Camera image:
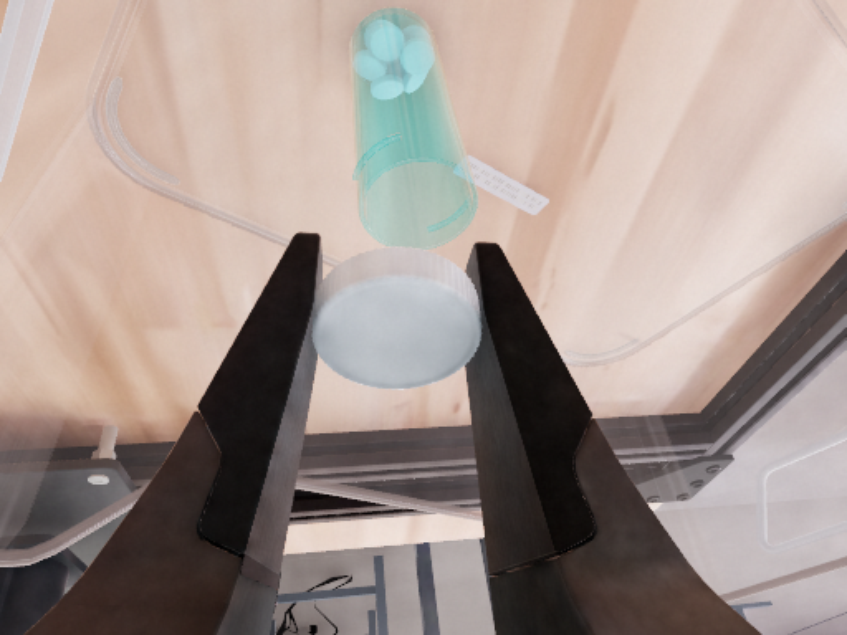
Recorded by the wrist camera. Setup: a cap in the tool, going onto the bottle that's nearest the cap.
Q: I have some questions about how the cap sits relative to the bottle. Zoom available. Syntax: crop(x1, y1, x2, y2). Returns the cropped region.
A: crop(210, 90, 580, 460)
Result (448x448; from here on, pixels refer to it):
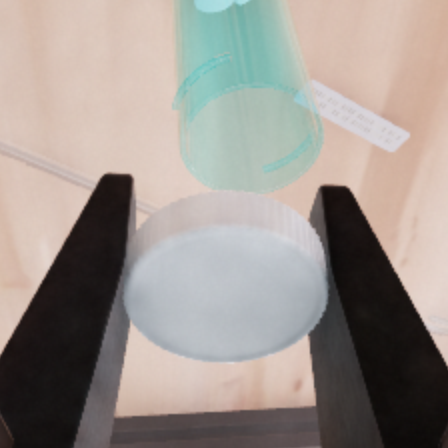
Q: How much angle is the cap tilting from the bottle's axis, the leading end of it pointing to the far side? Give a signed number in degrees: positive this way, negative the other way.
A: 5
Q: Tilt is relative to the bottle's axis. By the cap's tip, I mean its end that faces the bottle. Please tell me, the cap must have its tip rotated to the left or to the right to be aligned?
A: To the left.
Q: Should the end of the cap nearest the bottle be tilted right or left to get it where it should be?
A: left
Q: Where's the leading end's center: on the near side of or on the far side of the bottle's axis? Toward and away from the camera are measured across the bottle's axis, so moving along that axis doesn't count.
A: Near side
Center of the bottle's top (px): (252, 144)
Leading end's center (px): (225, 265)
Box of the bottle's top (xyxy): [178, 82, 324, 196]
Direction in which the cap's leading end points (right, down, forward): [-0.05, -0.72, 0.69]
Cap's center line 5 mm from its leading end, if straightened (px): (229, 295)
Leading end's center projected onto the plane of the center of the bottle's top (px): (212, 144)
